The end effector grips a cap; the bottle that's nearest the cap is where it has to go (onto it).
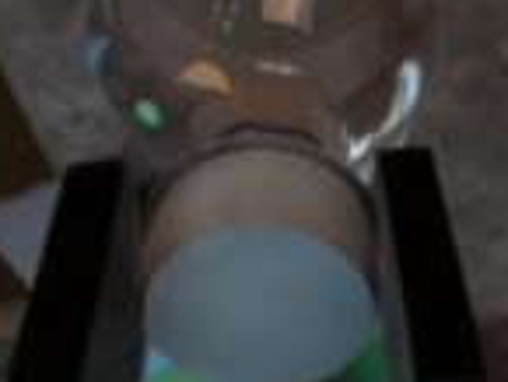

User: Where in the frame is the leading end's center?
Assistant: (261, 233)

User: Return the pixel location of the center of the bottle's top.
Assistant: (262, 191)

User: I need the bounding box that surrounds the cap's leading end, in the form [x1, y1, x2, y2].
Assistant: [143, 132, 379, 319]

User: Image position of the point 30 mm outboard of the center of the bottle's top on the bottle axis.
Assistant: (257, 345)

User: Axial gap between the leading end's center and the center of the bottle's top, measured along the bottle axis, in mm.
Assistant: 13.3 mm

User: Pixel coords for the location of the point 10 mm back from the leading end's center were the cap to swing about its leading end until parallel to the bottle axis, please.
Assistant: (260, 286)

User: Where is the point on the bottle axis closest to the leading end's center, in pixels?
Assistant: (260, 252)

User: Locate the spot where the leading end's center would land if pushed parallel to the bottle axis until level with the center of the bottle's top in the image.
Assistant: (263, 173)

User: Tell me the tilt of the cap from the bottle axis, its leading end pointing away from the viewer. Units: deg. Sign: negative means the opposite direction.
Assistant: 1

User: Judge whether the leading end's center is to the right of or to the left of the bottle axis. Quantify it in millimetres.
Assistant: 0.1 mm right

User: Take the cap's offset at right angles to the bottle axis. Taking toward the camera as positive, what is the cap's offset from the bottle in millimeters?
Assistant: 3.2 mm

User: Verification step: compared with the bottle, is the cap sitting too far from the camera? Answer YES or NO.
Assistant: NO
